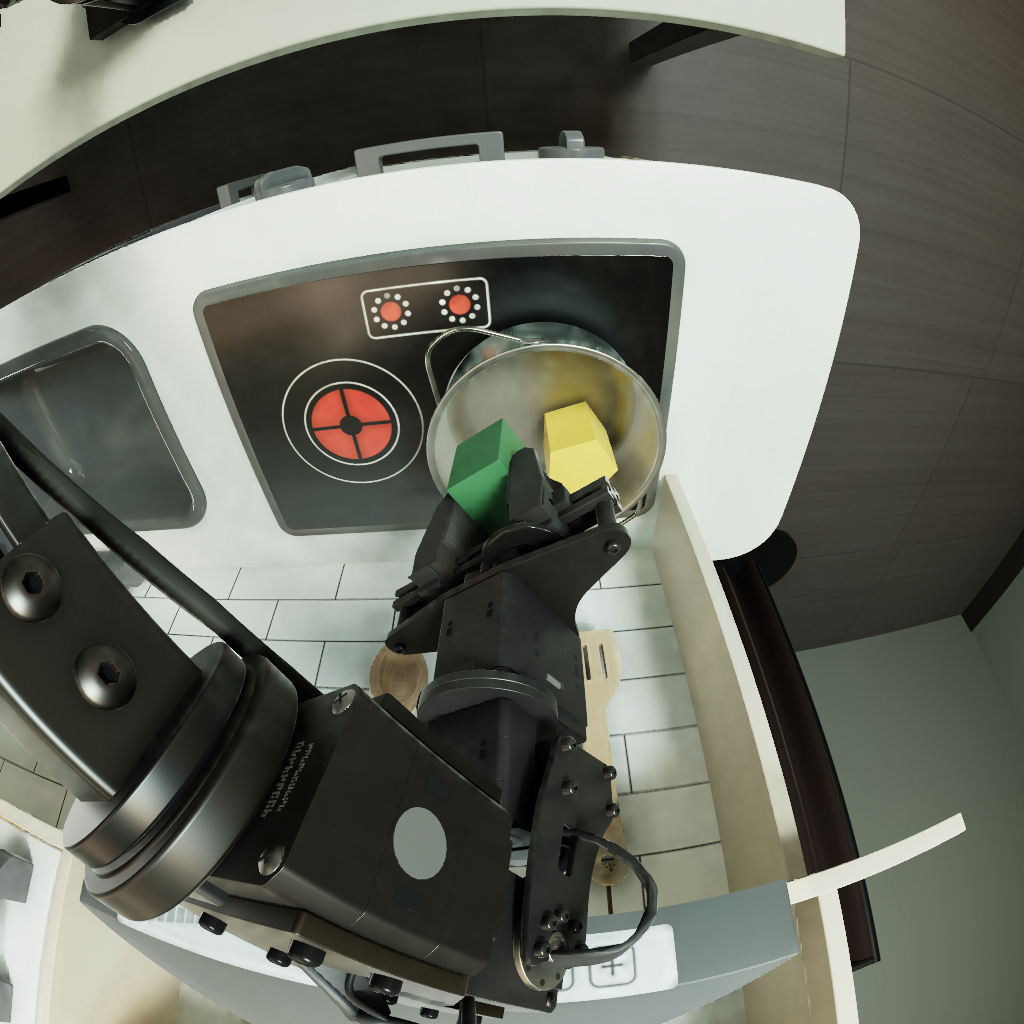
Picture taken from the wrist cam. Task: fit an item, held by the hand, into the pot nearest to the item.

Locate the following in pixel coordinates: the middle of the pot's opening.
[548, 456]

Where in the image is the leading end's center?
[503, 461]

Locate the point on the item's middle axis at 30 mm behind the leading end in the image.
[500, 499]

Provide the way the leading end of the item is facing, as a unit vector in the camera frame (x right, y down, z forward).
[0.03, -0.61, 0.79]

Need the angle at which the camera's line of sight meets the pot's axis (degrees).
37 degrees

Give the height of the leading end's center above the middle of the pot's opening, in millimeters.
12 mm

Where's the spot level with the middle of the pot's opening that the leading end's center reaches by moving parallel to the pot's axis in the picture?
[503, 447]

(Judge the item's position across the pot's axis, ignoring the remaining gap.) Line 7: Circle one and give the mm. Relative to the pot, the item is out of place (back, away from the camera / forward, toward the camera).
Forward, toward the camera, 8 mm

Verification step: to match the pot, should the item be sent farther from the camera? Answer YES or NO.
YES

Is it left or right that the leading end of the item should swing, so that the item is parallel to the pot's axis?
Left

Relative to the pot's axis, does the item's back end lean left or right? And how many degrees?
Left, 3 degrees

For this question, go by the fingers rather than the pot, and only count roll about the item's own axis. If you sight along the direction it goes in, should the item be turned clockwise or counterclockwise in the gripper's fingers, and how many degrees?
Counterclockwise, 2 degrees

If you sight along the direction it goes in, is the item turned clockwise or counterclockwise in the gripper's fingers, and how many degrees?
Clockwise, 2 degrees

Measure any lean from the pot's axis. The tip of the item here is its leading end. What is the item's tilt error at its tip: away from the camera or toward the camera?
The tip is off by 5° away from the camera.

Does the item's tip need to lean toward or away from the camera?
It needs to lean toward the camera.
